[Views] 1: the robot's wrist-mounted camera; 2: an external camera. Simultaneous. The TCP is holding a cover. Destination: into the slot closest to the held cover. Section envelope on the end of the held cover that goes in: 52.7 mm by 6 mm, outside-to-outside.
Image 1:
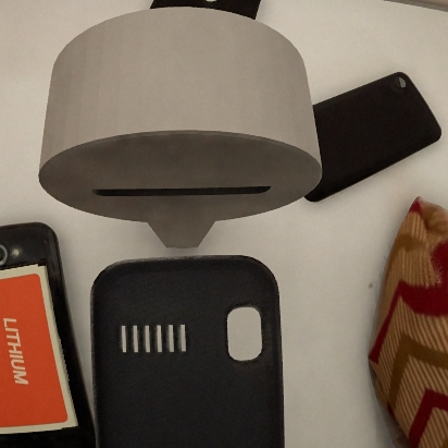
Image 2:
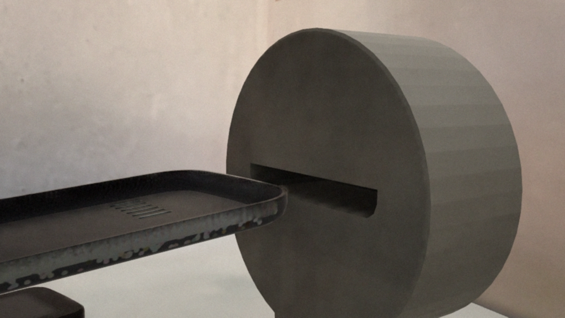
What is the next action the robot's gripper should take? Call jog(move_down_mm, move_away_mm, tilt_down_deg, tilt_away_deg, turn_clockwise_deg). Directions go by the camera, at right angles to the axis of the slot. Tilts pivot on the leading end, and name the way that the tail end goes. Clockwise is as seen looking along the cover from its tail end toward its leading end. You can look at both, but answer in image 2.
jog(2.1, 0.8, -5, 0, 1)
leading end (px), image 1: [182, 256]
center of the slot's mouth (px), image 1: [180, 192]
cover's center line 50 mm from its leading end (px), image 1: [189, 426]
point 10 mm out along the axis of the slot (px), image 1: [181, 224]
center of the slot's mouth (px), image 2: [304, 188]
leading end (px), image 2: [243, 187]
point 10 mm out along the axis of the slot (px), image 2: [274, 191]
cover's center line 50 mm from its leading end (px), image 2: [34, 231]
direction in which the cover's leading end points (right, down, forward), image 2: [0.79, -0.15, 0.59]
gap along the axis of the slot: 20 mm
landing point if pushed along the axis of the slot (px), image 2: [305, 180]
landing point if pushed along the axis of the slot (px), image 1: [181, 189]
